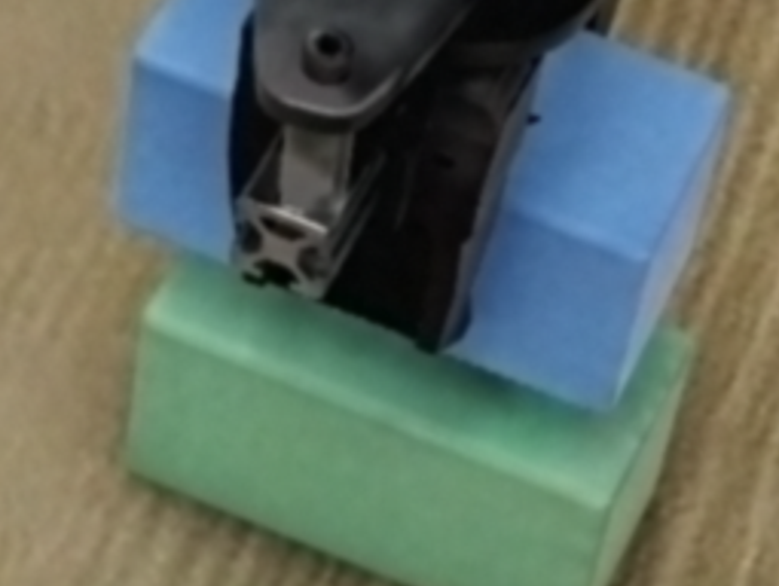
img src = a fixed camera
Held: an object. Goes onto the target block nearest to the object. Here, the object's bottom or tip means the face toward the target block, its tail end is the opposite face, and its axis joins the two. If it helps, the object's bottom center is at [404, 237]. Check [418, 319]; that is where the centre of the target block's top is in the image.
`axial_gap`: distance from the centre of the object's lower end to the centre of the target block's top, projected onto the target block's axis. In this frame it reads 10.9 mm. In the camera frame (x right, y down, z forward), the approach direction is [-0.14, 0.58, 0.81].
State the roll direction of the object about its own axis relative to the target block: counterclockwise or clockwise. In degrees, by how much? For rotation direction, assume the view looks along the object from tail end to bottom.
1° clockwise

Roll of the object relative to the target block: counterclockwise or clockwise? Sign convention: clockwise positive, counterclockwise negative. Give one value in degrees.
1

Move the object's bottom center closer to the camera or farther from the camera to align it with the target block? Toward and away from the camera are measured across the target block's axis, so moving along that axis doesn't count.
Closer

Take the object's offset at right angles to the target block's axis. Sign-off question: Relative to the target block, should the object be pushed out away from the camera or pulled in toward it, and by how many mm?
In toward the camera, 2.4 mm

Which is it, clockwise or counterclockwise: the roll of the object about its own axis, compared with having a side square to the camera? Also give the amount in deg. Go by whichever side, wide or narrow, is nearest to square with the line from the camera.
14° clockwise

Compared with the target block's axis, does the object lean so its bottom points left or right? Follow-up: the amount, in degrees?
0°
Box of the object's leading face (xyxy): [109, 59, 693, 423]
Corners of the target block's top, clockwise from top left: [232, 147], [696, 322], [613, 499], [135, 316]
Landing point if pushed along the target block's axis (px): [393, 299]
